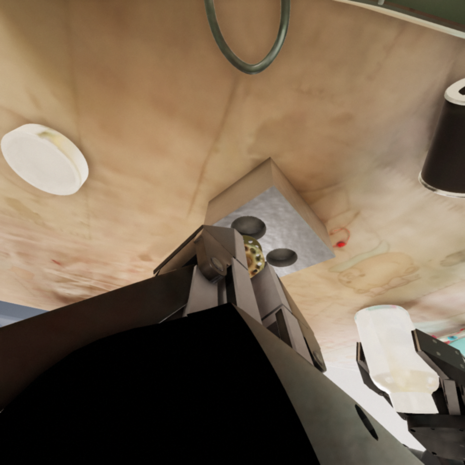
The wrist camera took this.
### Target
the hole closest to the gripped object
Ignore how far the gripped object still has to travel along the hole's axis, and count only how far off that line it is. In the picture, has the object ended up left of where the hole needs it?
Yes

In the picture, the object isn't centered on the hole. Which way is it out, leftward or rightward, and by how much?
Leftward, 2.0 mm

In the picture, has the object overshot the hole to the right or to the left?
It has overshot to the left.

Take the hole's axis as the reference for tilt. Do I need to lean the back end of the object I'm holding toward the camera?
No.

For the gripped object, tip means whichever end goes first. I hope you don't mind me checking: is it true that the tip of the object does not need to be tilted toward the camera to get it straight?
No
